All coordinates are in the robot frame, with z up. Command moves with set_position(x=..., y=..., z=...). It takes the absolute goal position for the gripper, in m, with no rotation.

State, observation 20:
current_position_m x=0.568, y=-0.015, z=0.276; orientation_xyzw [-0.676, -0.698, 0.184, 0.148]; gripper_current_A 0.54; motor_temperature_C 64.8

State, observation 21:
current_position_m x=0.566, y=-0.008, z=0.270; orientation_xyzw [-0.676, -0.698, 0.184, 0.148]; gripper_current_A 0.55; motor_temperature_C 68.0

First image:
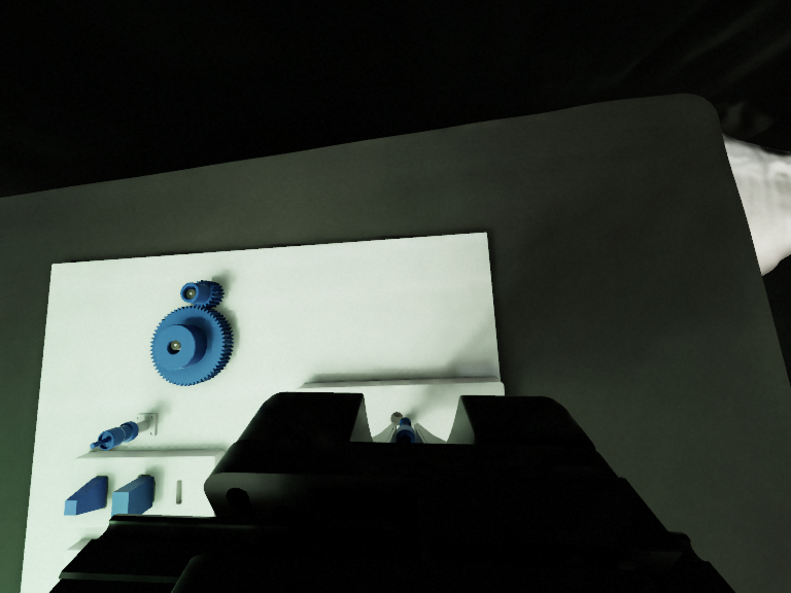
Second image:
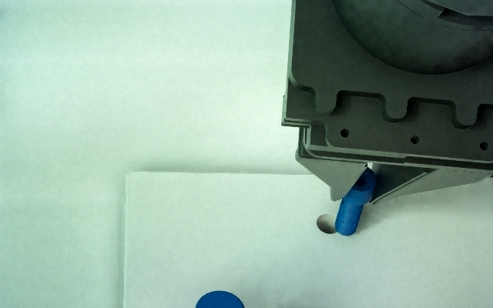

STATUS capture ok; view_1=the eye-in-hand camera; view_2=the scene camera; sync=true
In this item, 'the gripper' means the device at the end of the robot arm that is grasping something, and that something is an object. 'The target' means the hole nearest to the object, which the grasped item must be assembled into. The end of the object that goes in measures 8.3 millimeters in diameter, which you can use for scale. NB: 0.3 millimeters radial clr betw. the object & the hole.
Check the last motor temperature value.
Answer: 68.0 C
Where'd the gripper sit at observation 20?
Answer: x=0.568, y=-0.015, z=0.276
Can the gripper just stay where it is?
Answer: set_position(x=0.566, y=-0.008, z=0.270)
